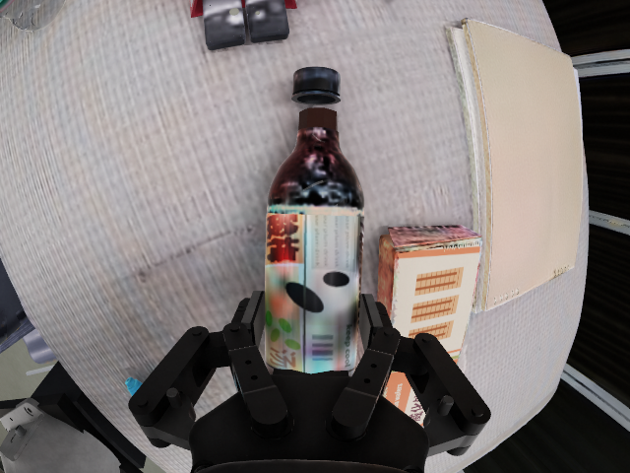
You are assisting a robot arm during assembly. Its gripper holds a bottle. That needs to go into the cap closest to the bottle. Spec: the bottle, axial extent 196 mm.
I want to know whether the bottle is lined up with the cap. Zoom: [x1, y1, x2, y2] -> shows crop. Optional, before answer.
[200, 50, 370, 220]
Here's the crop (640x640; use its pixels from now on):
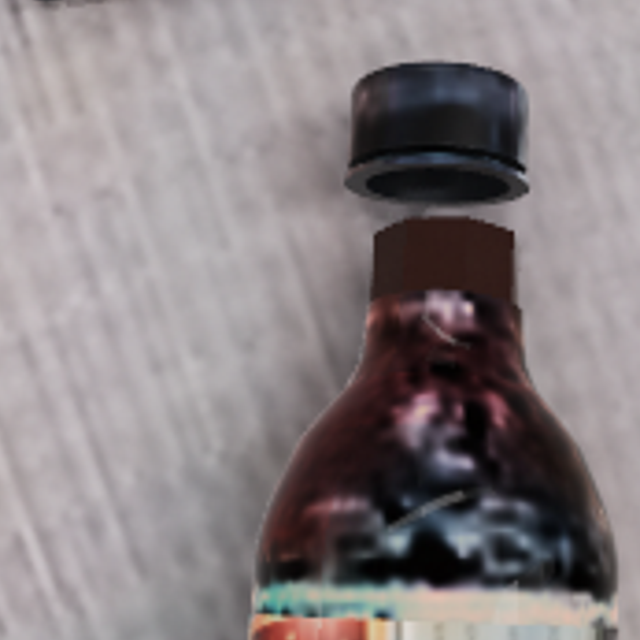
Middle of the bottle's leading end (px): [448, 240]
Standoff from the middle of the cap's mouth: 8.8 mm
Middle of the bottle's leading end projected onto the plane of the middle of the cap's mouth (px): [449, 191]
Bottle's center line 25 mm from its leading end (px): [443, 381]
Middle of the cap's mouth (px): [437, 186]

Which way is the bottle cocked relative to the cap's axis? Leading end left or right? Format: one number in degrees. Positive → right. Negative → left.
0

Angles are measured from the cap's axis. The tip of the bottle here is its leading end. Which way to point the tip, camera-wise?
Toward the camera.

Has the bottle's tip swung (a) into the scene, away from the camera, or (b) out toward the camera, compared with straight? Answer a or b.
a
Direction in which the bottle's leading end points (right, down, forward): [0.03, -1.00, -0.09]

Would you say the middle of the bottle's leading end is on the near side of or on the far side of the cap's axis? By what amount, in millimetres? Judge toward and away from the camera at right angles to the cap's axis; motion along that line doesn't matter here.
Hard to tell from this view: probably between 6.0 mm to the near side and 6.0 mm to the far side. A closer look or another angle would help.
